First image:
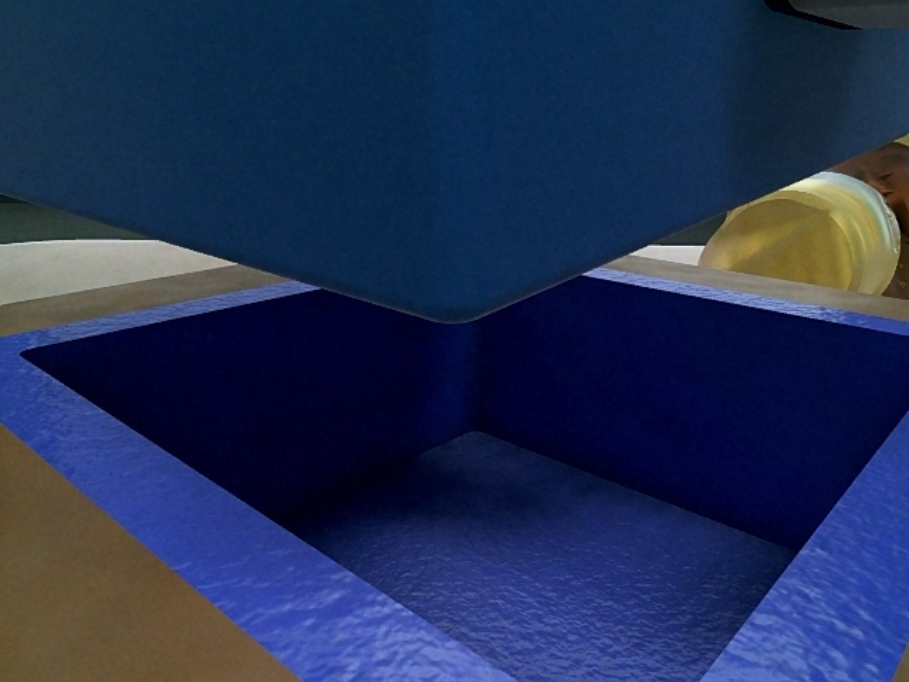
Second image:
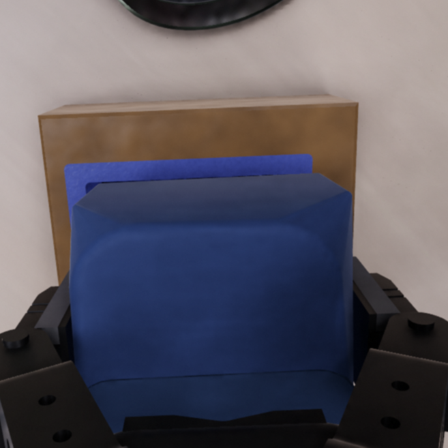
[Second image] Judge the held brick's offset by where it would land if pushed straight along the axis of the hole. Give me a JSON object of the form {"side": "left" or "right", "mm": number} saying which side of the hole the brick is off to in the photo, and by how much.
{"side": "right", "mm": 6.2}
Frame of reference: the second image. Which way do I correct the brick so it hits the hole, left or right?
left
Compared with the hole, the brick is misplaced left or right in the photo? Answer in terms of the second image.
Right
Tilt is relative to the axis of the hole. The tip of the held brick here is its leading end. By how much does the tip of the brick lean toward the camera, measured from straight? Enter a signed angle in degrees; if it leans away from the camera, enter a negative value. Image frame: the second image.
-4°
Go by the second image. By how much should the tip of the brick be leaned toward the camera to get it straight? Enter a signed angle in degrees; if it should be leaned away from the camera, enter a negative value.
4°
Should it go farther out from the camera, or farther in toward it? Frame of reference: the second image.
Farther out from the camera, 4.1 mm.
